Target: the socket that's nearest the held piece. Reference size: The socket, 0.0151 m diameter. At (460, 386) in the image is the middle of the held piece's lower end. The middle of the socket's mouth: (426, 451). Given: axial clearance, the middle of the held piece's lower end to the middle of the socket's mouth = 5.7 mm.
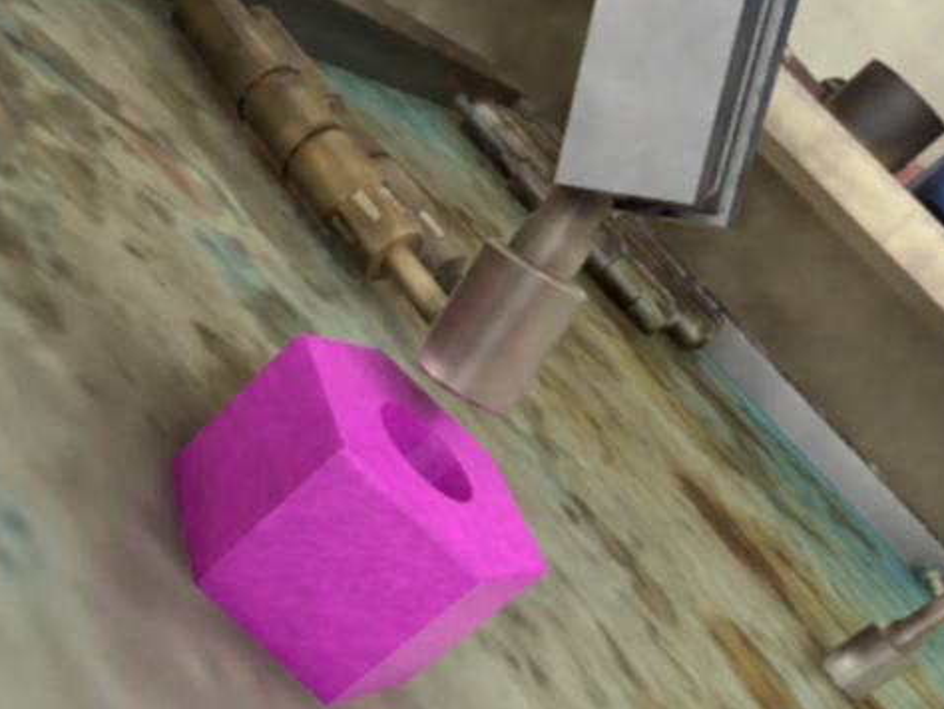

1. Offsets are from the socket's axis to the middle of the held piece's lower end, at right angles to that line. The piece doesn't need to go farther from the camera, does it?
No, it doesn't.
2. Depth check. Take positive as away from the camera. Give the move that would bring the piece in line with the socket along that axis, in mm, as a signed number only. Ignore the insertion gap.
-9.8
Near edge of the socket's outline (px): (411, 466)
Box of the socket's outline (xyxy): [380, 402, 472, 502]
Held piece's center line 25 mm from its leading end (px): (574, 208)
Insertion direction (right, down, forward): [-0.66, 0.64, 0.40]
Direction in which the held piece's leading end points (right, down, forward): [-0.48, 0.83, 0.29]
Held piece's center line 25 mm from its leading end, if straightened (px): (618, 244)
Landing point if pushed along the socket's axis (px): (427, 416)
